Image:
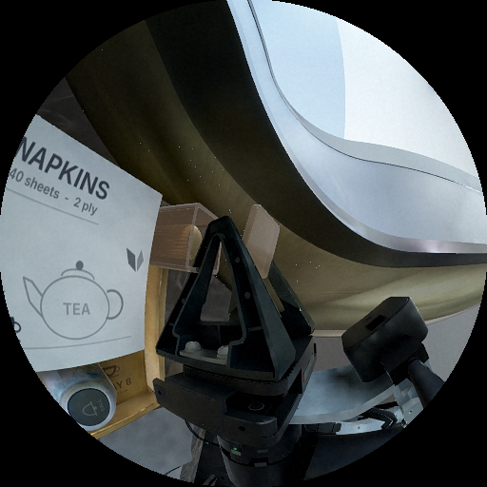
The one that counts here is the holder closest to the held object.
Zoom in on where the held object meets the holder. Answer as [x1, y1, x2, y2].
[150, 160, 310, 320]
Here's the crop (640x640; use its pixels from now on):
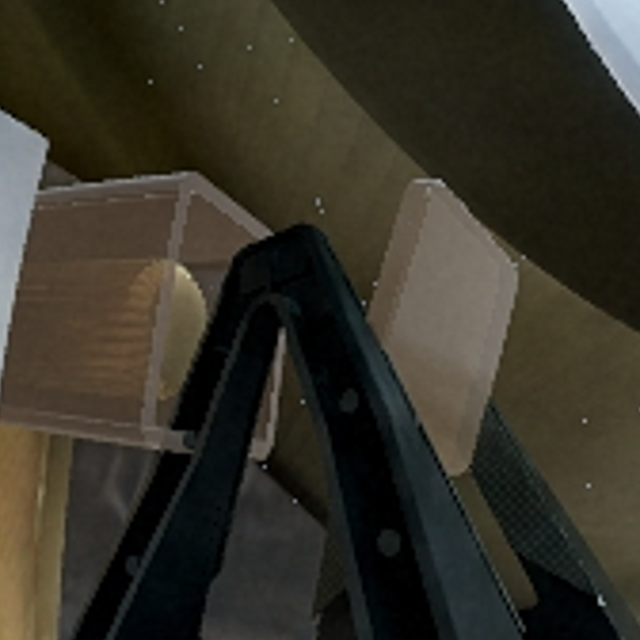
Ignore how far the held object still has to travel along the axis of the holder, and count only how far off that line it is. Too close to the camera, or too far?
Too far.
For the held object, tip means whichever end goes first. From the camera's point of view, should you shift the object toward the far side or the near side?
The near side
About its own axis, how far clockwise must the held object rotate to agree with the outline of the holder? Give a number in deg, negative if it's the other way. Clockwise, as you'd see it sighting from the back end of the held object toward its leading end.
-2
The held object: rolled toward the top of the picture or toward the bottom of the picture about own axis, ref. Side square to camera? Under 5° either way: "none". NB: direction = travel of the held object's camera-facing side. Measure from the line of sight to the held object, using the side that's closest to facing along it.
up
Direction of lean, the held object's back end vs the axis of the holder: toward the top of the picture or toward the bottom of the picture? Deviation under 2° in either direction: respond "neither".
down
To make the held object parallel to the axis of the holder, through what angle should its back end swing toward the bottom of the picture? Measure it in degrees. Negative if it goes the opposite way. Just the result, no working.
-8
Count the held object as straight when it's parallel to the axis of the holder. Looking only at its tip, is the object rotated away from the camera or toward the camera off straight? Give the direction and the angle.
Away from the camera, 15°
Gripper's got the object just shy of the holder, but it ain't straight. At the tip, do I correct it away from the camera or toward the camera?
Toward
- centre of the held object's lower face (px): (433, 340)
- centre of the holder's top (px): (231, 330)
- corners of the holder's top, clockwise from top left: (184, 160), (297, 251), (272, 461), (138, 448)
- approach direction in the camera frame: [-0.95, -0.03, 0.31]
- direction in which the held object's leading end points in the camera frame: [-0.83, -0.16, 0.53]
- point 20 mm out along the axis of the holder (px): (352, 334)
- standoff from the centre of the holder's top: 29.4 mm
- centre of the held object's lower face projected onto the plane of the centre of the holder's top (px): (262, 334)
